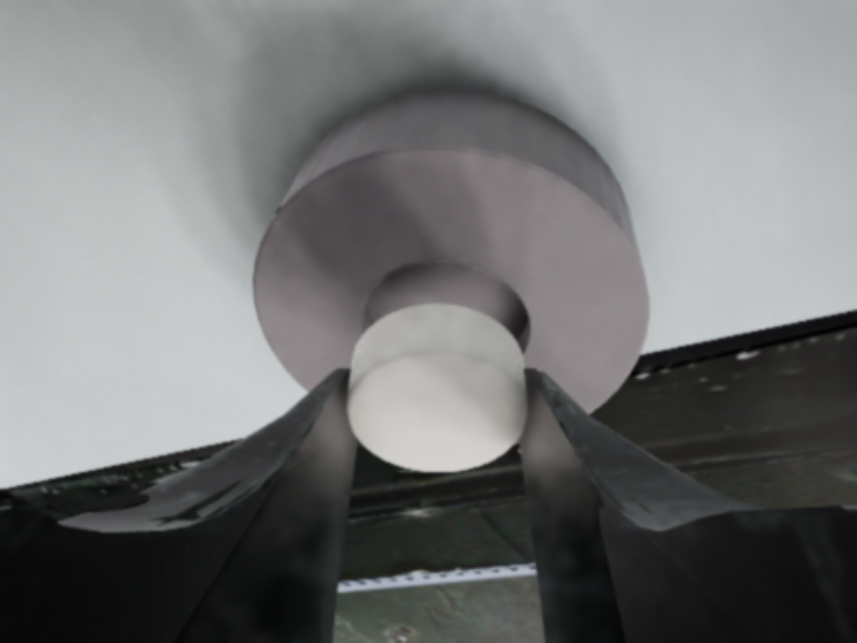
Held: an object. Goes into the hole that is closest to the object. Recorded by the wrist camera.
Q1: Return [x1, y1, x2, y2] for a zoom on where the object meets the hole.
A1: [310, 120, 620, 430]
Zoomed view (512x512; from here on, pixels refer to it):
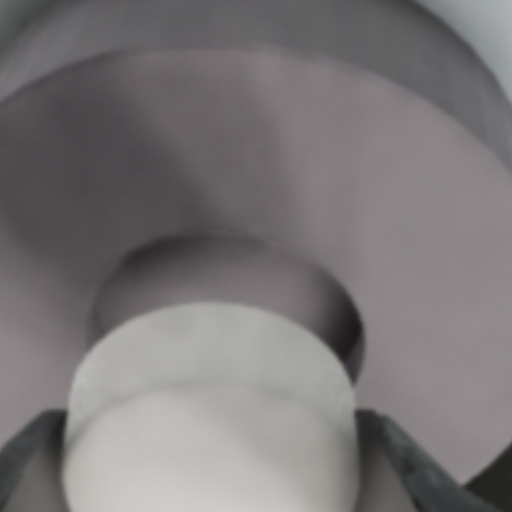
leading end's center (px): (211, 413)
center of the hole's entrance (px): (222, 345)
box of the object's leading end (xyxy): [71, 301, 354, 507]
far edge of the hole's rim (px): (208, 439)
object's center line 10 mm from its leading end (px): (210, 462)
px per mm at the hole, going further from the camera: 4.4
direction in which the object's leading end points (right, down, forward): [0.03, -0.64, 0.77]
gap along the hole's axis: 18 mm
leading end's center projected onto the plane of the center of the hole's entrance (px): (223, 335)
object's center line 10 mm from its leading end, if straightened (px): (204, 463)
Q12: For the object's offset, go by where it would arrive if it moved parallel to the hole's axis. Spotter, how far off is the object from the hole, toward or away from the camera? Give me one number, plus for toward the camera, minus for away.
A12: +2 mm
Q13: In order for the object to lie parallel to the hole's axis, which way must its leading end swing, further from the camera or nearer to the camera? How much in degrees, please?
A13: 2° nearer
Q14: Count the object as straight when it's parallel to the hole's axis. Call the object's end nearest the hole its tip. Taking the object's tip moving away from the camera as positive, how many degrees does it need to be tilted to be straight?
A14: -2°
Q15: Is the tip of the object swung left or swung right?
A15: It's swung left.
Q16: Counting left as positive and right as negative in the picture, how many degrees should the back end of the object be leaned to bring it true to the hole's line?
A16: 5°
